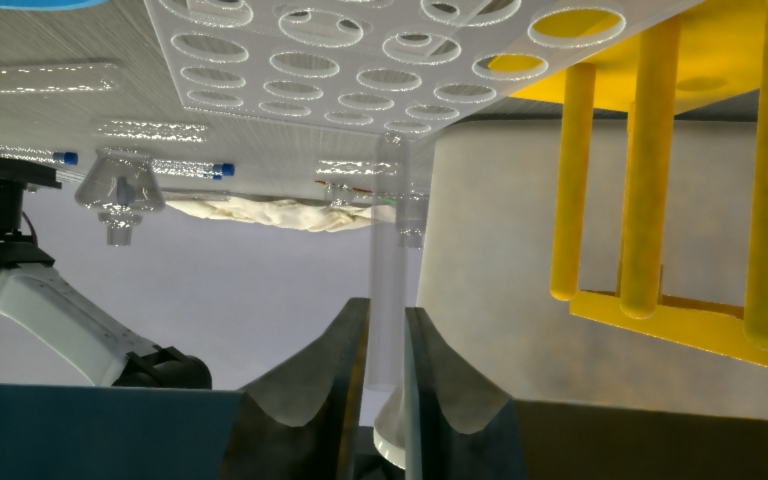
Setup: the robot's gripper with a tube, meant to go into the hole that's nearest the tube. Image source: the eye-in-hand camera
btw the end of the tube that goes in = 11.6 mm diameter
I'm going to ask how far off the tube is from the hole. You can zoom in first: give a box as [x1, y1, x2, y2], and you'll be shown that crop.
[320, 90, 510, 280]
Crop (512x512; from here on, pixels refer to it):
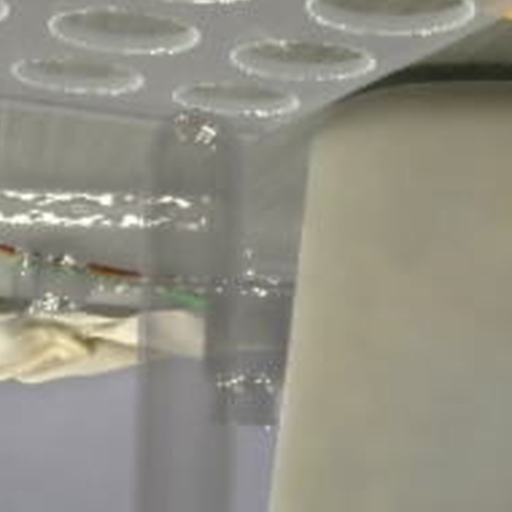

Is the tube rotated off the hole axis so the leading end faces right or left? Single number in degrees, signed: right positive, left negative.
-1.8

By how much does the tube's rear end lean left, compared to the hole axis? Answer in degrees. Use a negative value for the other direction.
-1.8

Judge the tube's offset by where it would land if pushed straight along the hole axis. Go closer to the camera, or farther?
Closer.

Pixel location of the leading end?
[197, 111]

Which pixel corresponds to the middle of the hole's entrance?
[236, 100]

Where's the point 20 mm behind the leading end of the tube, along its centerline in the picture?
[191, 281]

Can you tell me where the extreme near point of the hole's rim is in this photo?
[238, 85]

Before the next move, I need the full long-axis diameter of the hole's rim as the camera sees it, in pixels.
119 px

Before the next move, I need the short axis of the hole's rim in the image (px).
29 px

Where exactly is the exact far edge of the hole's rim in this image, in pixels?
[234, 114]

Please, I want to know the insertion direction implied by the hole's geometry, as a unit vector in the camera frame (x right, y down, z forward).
[0.07, -1.00, 0.00]

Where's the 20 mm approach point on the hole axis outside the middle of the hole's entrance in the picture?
[224, 275]

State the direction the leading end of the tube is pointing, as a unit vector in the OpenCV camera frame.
[0.04, -1.00, 0.09]

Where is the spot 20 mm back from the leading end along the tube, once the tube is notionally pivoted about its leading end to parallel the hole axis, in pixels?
[185, 283]

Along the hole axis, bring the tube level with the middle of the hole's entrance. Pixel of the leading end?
[198, 102]
